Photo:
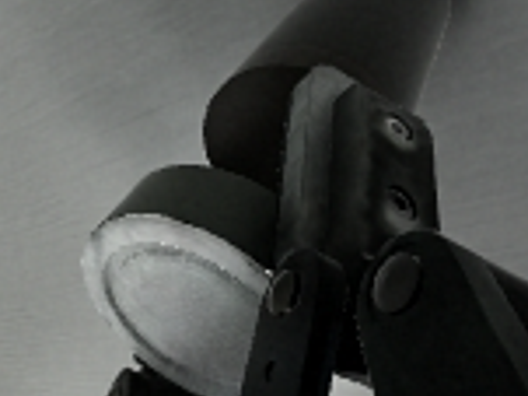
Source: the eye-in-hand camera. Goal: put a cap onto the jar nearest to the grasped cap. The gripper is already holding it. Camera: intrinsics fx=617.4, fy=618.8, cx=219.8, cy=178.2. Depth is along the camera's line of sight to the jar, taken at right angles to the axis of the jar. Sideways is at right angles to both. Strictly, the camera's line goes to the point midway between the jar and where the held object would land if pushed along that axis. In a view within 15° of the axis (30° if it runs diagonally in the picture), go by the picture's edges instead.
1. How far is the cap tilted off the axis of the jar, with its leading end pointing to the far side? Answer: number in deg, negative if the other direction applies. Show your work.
If it were straight, the cap would be seen about 49° from end-on
It's seen about 53° from end-on
Its tail end leans 53 - 49 = 4° to the far side, so its leading end points to the near side
=> -4
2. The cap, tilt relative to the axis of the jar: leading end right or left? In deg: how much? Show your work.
Leading end at [229, 265]
10 mm back along its center line: [200, 309]
If it were straight, that would be at [203, 307]
The difference has a component of 1.7 px left
At about 6.5 px/mm, that's 1.7 / 6.5 = 0.3 mm
Its tail end leans asin(0.3 / 10) = 2° that way, so its leading end points right
=> Right, 2°
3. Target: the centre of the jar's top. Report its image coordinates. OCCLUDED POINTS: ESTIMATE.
[292, 155]
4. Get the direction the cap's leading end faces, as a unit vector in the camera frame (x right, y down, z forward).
[0.45, -0.59, 0.68]
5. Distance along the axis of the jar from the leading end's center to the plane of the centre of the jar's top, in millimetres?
33.5 mm
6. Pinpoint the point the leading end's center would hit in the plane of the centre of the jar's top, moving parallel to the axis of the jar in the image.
[293, 158]
